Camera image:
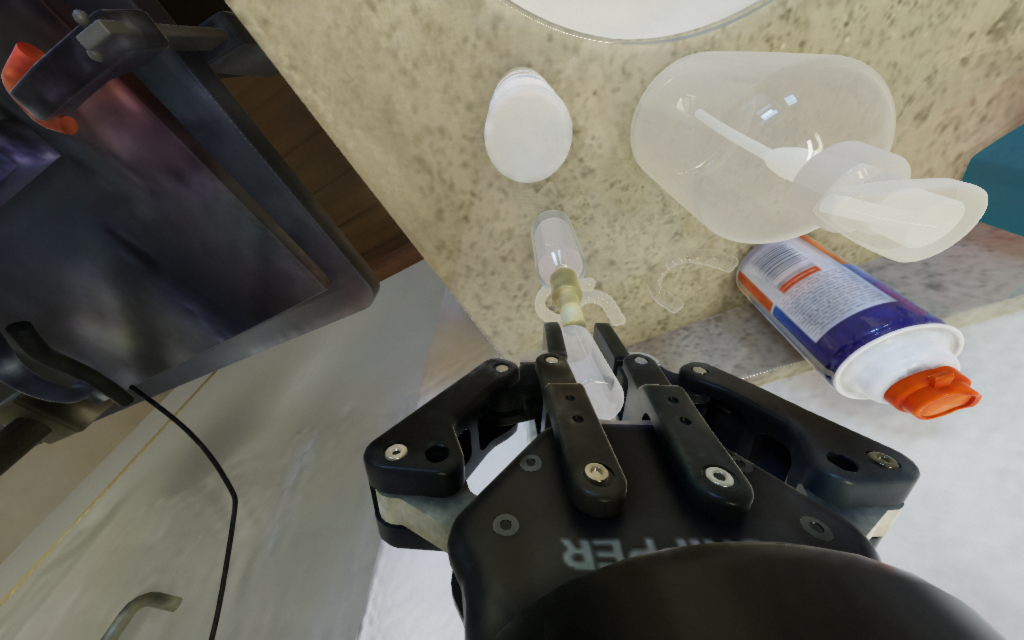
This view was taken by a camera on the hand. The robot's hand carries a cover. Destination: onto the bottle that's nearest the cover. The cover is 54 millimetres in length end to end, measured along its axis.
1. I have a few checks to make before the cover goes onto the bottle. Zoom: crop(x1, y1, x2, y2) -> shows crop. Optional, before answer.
crop(530, 280, 680, 430)
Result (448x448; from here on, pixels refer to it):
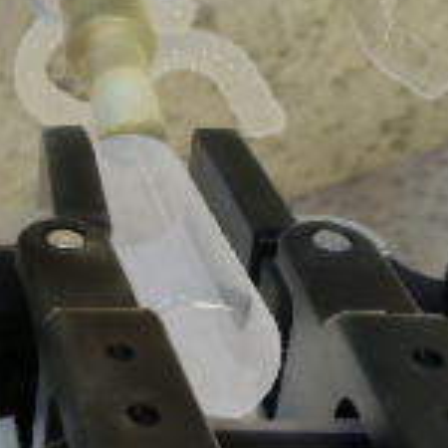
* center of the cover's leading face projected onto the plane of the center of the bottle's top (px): [118, 156]
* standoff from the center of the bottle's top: 9.3 mm

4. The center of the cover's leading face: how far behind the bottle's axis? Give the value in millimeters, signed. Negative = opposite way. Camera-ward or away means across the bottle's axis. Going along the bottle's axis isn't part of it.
2.1

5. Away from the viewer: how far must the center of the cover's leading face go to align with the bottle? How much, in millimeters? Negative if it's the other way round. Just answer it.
-2.1

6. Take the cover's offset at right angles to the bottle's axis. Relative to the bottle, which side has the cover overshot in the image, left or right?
Left
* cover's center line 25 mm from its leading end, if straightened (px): [149, 302]
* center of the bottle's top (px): [133, 144]
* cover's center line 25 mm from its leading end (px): [154, 254]

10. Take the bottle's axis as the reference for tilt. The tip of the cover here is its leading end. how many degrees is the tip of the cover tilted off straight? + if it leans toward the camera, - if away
-20°

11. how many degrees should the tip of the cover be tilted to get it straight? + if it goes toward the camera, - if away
+20°
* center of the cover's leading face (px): [126, 192]

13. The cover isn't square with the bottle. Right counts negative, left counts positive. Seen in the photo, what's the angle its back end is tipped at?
-5°

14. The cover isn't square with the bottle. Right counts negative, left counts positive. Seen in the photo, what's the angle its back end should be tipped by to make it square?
5°
